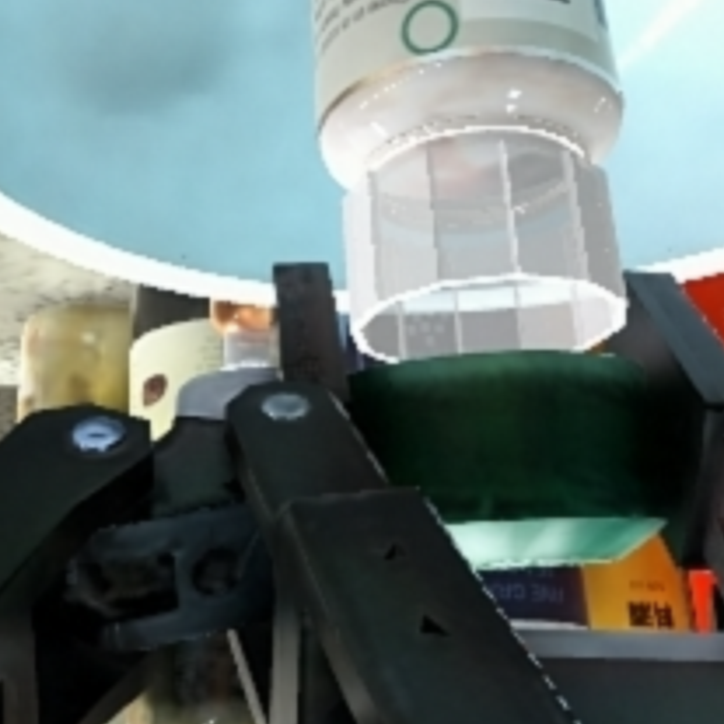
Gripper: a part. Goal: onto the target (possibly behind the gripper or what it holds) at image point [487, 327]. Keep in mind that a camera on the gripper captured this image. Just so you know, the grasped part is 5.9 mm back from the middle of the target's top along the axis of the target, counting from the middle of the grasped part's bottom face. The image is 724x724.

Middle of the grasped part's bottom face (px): (477, 378)
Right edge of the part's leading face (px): (642, 363)
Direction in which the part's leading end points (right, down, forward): [-0.05, -0.95, 0.31]
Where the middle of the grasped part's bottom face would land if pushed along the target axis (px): (472, 334)
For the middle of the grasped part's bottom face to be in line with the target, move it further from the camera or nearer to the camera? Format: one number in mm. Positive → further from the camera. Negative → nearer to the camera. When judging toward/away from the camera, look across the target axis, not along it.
-2.0
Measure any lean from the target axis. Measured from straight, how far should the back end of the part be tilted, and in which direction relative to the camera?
7°, toward the camera
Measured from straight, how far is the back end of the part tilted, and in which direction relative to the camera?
7°, away from the camera
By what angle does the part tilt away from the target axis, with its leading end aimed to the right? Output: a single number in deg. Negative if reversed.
0
